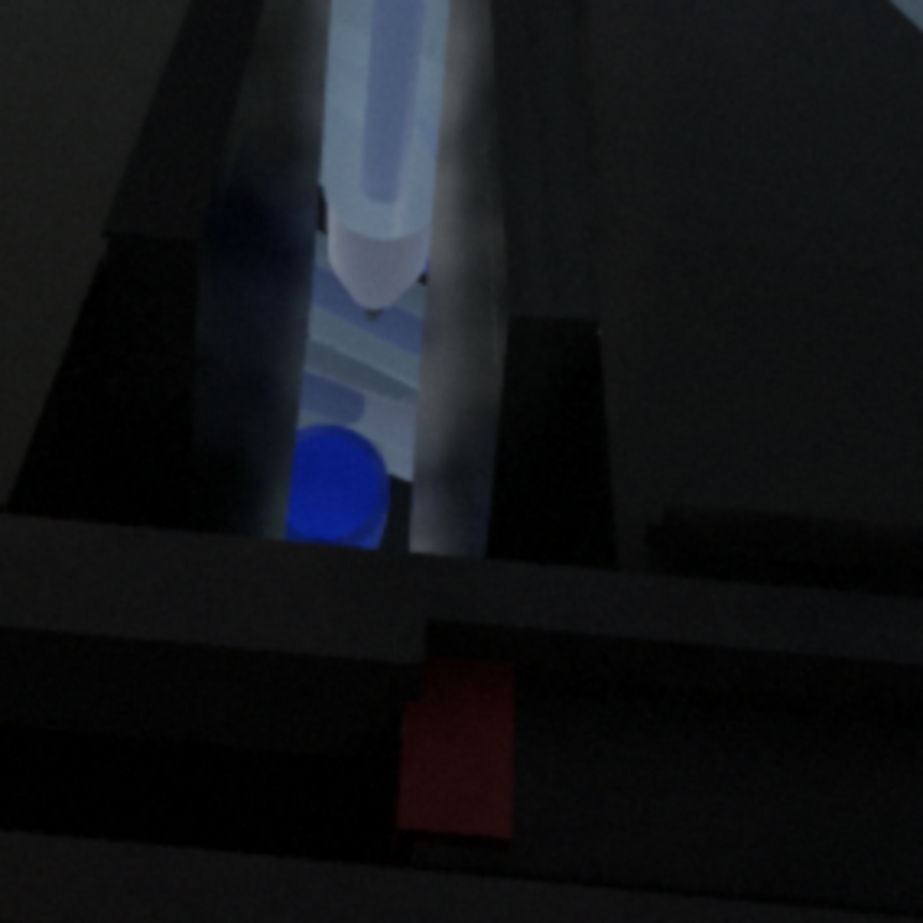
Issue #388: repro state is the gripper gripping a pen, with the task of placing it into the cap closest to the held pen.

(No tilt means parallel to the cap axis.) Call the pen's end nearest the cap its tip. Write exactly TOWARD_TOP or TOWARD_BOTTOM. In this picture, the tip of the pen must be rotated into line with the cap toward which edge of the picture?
TOWARD_TOP

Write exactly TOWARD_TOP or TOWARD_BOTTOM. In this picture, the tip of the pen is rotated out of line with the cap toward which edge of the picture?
TOWARD_BOTTOM

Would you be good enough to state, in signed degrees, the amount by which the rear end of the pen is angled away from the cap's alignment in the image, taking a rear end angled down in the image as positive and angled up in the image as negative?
-5°

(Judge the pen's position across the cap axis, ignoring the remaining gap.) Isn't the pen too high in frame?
Yes

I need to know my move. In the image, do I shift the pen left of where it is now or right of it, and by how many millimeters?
Left of it, 2.4 mm

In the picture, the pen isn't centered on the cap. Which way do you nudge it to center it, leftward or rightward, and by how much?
Leftward, 2.4 mm

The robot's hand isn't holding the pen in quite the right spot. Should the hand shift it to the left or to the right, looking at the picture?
It should shift it to the left.
